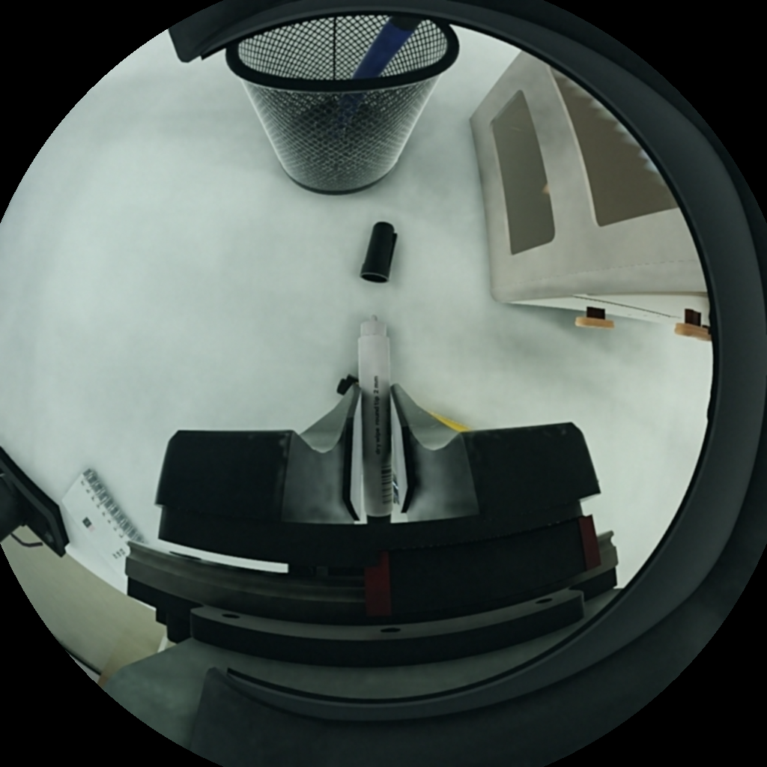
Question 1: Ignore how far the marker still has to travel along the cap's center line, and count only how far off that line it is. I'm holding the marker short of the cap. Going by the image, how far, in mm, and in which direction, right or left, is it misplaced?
3 mm, right
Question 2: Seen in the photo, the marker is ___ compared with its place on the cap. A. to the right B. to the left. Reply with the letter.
A
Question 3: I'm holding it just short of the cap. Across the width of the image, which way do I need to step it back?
To the left.
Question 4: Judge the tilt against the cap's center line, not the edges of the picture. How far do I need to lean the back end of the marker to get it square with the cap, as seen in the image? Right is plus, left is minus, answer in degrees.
-10°
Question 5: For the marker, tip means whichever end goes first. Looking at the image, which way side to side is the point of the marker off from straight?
Left
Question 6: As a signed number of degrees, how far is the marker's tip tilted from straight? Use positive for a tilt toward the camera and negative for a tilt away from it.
-10°
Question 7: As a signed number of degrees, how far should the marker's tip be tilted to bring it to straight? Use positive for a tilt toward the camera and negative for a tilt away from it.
+10°
